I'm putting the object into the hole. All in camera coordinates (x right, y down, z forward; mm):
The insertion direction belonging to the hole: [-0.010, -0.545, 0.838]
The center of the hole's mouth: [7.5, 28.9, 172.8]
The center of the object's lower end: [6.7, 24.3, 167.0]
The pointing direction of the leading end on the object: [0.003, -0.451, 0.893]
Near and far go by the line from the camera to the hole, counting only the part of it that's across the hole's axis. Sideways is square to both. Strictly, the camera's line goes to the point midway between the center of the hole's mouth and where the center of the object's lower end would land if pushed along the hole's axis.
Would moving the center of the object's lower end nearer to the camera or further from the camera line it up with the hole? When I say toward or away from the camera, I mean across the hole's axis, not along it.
further
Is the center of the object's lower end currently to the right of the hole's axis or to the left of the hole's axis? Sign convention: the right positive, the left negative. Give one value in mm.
0
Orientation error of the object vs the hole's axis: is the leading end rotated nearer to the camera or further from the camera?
further
